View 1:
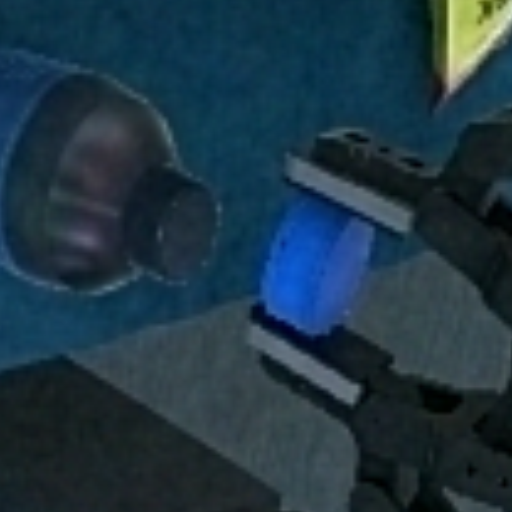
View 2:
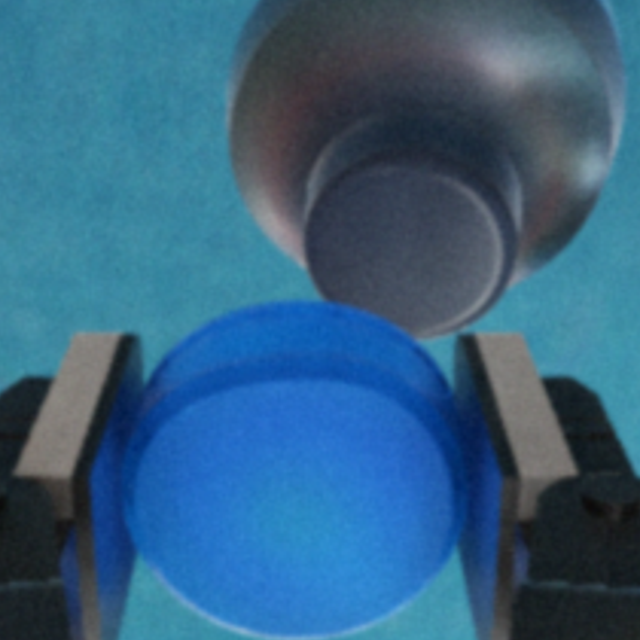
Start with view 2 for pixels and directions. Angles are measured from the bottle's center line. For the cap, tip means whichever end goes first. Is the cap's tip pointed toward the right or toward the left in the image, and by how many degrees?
Toward the left, 6°

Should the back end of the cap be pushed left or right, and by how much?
Left, 6°

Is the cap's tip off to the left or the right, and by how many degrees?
The left, 6°

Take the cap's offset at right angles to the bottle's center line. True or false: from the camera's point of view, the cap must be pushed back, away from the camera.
False

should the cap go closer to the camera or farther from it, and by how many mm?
closer to the camera, 2.7 mm

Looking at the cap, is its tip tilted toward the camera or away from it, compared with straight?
away

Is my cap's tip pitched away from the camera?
Yes.

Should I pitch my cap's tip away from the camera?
No.

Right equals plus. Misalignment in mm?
-9.5 mm

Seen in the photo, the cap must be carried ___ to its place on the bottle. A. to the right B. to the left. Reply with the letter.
A
